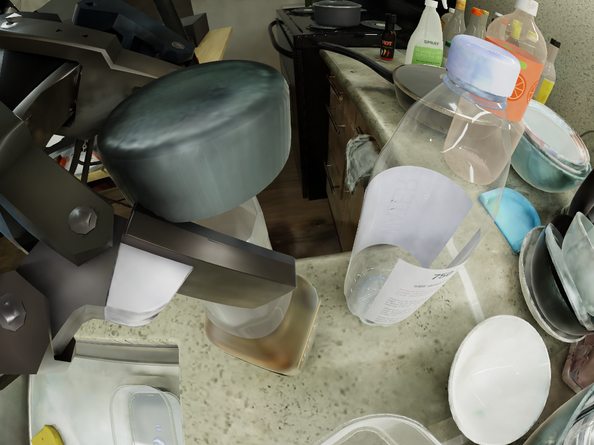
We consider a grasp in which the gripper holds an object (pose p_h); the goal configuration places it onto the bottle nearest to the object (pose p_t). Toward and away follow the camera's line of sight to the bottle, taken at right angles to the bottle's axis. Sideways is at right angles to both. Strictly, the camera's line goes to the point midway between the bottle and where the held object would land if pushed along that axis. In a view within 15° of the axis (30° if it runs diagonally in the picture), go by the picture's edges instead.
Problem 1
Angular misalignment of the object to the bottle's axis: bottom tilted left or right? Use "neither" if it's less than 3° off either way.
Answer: neither
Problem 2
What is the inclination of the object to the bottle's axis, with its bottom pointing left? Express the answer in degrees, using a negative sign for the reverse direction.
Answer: 1
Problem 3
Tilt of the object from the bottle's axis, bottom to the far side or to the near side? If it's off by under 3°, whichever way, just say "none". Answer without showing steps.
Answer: none
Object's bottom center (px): (202, 151)
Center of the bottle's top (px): (205, 220)
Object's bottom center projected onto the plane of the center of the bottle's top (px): (228, 216)
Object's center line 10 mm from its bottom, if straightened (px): (189, 116)
